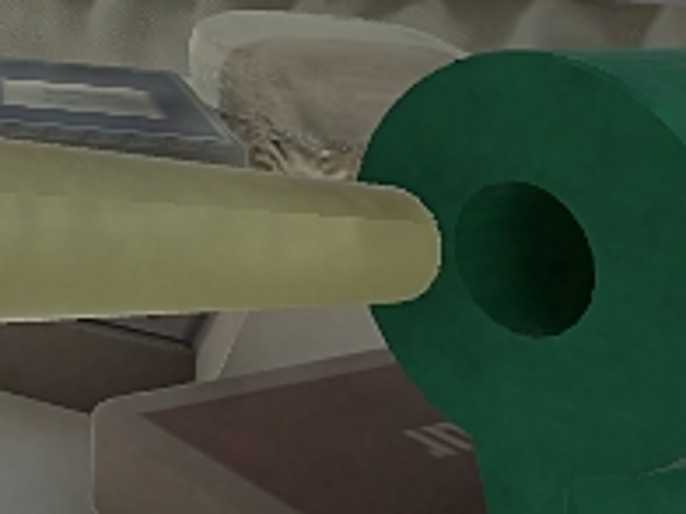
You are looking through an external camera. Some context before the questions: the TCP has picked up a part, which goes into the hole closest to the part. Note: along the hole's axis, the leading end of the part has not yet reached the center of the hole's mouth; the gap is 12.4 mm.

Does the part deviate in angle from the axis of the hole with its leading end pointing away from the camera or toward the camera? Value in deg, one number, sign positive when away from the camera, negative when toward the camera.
-3
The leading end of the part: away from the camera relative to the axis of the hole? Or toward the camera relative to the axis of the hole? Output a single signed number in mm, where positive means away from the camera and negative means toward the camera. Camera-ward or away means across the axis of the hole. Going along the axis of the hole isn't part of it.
-1.6
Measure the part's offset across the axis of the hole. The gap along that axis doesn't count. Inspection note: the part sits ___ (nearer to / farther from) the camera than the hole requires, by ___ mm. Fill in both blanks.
Nearer to, 1.6 mm
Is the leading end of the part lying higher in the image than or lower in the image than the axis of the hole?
Higher
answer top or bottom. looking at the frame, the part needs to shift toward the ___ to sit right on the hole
bottom
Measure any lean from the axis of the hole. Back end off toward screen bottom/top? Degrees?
Toward screen top, 6°
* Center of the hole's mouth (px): (520, 258)
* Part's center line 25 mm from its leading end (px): (73, 233)
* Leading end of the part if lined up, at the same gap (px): (392, 272)
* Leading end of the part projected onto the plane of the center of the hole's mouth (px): (535, 231)
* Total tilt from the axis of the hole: 7 deg
